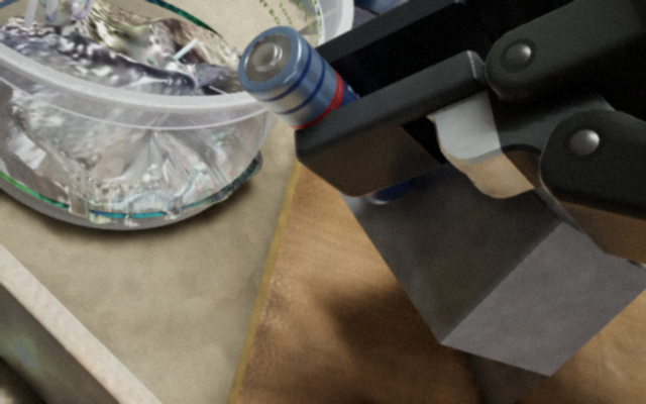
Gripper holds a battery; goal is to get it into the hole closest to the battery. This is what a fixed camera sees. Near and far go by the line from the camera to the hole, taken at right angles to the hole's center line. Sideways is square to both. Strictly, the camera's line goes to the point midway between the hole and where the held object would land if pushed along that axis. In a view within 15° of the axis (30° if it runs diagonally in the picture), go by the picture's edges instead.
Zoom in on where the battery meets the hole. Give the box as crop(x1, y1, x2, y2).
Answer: crop(220, 40, 500, 320)
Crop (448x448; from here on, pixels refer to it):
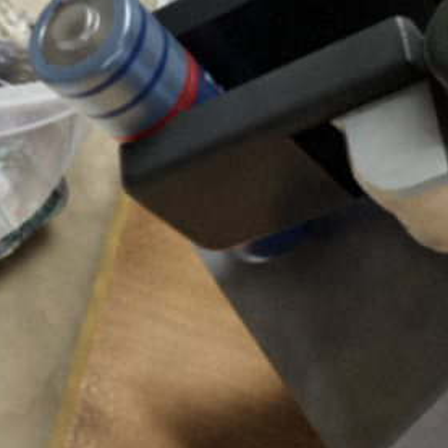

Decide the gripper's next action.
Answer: Swing the battery's rear end 9 degrees down in the image and 8 degrees away from the camera, pivoting on its leading end. Shift the battery 4.2 mm away from the camera. Then push it straight in.

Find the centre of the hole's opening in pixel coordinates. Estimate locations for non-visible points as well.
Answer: [265, 213]

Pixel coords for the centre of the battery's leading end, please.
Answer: [274, 214]

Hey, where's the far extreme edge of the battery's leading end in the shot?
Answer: [241, 195]

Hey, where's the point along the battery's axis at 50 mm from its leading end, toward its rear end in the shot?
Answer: [72, 24]

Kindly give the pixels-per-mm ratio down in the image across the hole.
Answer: 6.9

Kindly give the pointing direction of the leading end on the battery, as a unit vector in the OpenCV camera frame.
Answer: [0.51, 0.38, 0.77]

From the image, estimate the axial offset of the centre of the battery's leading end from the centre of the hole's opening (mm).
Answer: 2.5 mm

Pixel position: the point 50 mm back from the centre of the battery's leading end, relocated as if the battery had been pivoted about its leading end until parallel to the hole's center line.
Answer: [1, 70]

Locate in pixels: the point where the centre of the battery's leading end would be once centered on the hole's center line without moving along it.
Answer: [254, 207]

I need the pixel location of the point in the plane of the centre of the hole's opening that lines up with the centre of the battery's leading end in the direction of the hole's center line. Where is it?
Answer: [285, 220]
